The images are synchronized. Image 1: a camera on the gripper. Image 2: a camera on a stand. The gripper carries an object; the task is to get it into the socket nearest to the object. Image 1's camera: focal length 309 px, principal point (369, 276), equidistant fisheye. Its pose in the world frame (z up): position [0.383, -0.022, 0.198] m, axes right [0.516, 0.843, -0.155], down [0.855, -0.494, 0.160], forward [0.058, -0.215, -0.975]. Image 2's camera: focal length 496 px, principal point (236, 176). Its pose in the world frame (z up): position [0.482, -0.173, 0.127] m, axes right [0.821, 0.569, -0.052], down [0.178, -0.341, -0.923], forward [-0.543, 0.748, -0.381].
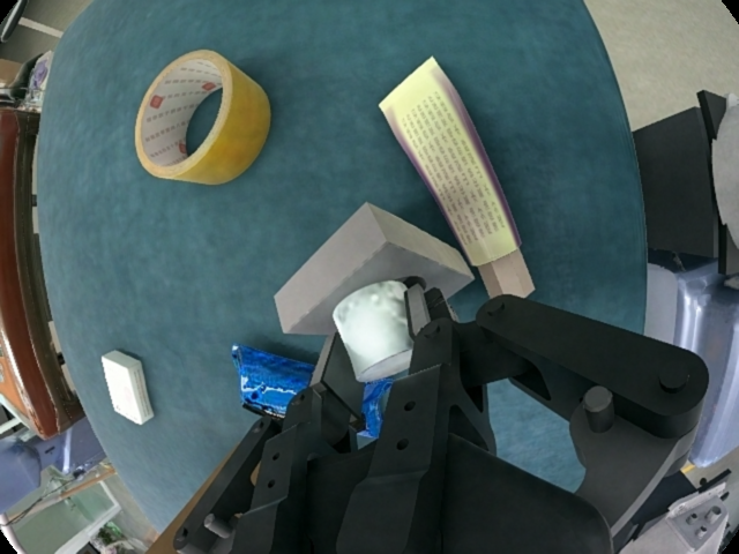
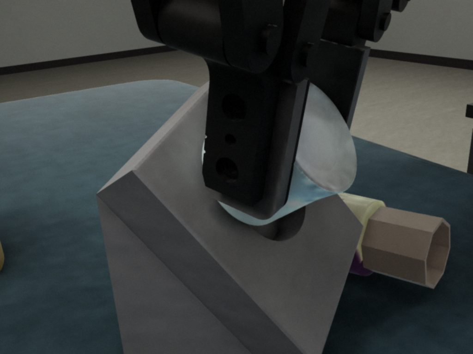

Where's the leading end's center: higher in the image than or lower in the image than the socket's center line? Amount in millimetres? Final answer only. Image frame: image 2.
Higher, 7 mm
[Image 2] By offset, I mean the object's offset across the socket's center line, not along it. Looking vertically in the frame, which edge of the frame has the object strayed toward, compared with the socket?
The top edge
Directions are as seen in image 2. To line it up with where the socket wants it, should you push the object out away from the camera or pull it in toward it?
Push out
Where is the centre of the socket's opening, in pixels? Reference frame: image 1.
(390, 299)
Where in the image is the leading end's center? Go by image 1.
(370, 303)
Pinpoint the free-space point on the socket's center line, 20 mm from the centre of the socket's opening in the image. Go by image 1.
(408, 338)
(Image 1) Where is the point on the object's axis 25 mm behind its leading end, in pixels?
(392, 354)
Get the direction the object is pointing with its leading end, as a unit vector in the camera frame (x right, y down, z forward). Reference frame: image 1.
[-0.36, -0.80, 0.48]
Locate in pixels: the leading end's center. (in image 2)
(244, 172)
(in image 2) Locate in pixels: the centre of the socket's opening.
(268, 186)
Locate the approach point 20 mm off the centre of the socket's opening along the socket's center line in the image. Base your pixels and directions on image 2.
(316, 164)
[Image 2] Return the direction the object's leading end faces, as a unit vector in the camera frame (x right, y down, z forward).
[-0.67, 0.36, 0.66]
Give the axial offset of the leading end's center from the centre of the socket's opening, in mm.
0 mm
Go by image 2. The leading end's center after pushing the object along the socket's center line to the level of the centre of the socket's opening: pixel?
(243, 173)
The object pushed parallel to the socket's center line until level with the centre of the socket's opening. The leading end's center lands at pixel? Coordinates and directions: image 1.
(370, 302)
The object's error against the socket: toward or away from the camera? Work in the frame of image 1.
Toward
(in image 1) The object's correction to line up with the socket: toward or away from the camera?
Away
